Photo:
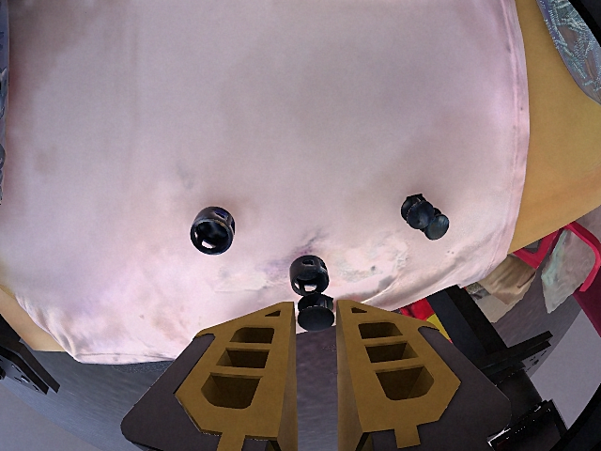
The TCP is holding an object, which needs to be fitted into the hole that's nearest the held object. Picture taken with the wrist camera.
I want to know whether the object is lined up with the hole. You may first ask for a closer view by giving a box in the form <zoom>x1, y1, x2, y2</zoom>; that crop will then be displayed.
<zoom>240, 240, 360, 360</zoom>
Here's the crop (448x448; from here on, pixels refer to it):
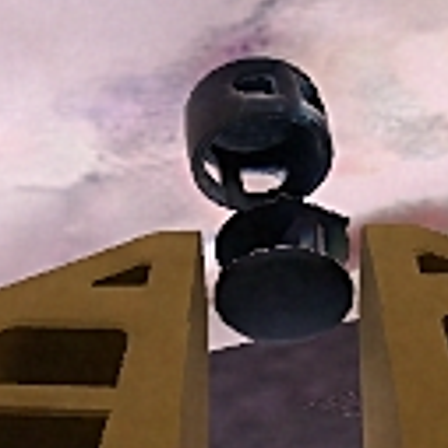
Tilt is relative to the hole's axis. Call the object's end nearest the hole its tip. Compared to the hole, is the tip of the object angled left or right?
Right.
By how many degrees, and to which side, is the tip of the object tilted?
8° to the right
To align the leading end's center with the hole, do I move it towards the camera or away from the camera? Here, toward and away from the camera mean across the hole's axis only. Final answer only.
Away
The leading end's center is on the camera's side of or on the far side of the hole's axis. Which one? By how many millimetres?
Camera's side, 3.3 mm
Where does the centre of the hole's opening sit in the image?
(263, 165)
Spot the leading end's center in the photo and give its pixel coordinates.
(282, 245)
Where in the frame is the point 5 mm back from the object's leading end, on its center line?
(283, 283)
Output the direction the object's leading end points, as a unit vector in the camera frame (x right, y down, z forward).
[0.02, -0.50, 0.86]
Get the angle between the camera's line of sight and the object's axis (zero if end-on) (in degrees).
47°
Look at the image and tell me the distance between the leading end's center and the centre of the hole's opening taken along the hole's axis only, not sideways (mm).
15.3 mm
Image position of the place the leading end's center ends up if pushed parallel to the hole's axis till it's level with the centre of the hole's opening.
(260, 144)
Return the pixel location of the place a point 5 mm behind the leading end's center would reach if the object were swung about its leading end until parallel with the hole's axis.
(290, 282)
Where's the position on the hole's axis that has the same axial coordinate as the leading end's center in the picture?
(285, 266)
